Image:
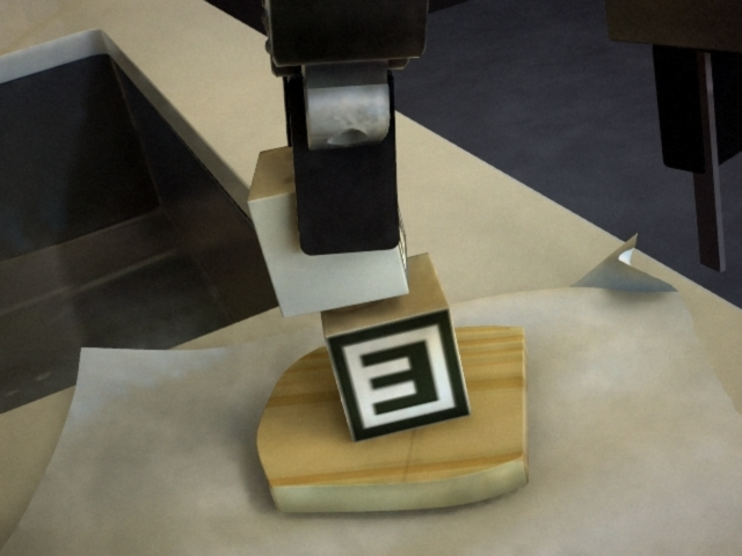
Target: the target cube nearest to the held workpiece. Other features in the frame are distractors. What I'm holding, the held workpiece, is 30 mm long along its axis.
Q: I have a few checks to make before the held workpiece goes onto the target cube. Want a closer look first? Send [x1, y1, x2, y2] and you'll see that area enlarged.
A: [190, 150, 510, 470]
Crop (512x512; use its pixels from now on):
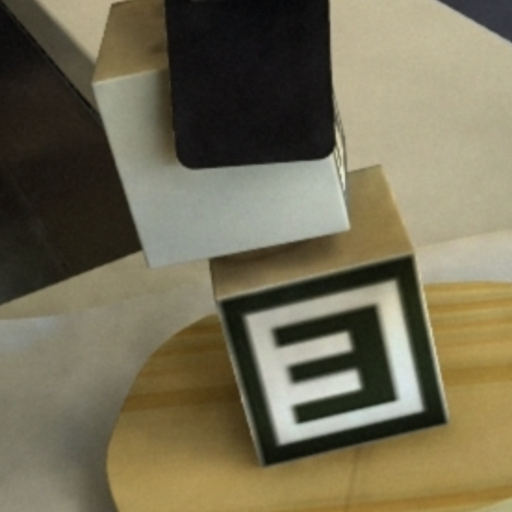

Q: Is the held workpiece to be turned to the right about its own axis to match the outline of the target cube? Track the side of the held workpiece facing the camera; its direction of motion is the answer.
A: yes

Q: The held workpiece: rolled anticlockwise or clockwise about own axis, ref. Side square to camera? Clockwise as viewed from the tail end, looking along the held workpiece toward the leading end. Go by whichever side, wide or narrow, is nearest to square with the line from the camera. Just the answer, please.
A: clockwise

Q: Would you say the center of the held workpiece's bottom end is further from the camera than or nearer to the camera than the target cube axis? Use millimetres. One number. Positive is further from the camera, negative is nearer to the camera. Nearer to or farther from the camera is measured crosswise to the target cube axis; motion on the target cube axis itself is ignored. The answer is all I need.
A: 3.8

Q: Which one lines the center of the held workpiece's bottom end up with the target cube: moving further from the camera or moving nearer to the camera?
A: nearer
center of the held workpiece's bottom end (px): [251, 202]
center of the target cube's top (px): [301, 226]
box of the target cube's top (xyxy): [199, 160, 416, 300]
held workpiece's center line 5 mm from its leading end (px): [243, 173]
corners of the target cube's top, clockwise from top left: [199, 205], [382, 160], [416, 250], [212, 300]
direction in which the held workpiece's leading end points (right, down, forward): [0.22, 0.86, 0.46]
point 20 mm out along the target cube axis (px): [272, 107]
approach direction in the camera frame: [0.21, 0.86, 0.46]
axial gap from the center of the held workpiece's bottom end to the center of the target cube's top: 4.0 mm
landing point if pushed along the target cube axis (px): [257, 225]
